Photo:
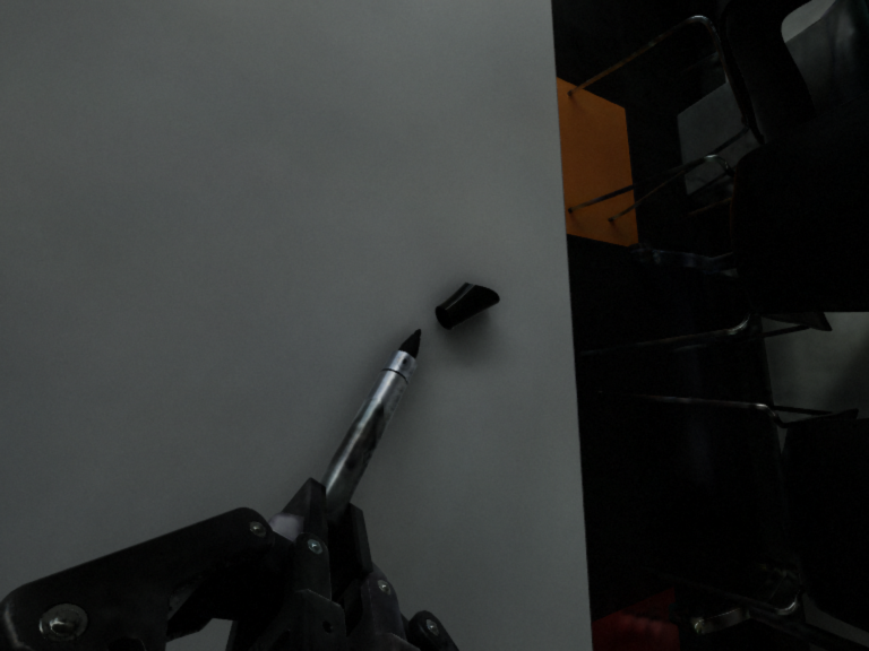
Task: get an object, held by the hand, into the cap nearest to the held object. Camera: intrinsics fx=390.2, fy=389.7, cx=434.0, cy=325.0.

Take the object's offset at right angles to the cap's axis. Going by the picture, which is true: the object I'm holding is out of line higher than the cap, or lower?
higher

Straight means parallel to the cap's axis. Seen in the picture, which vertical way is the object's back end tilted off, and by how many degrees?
Down, 24°

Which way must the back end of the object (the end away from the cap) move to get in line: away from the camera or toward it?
Away from the camera
